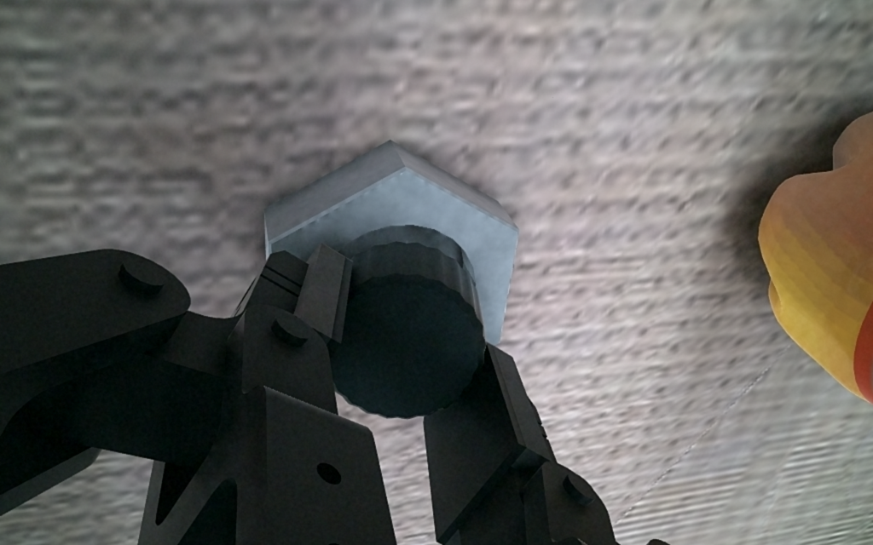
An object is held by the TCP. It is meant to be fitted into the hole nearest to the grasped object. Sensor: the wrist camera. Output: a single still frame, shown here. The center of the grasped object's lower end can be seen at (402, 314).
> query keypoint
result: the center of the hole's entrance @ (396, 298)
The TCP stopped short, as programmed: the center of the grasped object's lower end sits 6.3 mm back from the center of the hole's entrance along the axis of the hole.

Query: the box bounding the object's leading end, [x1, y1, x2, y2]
[323, 241, 480, 380]
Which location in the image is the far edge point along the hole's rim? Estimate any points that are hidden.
(418, 357)
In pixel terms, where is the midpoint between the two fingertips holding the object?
(389, 352)
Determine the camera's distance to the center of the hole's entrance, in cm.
14.5 cm
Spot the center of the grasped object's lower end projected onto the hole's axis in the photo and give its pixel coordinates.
(402, 315)
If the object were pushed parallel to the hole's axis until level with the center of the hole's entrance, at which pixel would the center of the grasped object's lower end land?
(395, 296)
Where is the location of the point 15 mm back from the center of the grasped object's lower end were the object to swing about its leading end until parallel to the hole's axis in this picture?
(420, 360)
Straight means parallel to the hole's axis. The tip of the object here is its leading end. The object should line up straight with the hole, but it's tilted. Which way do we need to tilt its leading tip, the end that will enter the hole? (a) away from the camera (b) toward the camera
b
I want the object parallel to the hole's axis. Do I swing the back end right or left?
Right
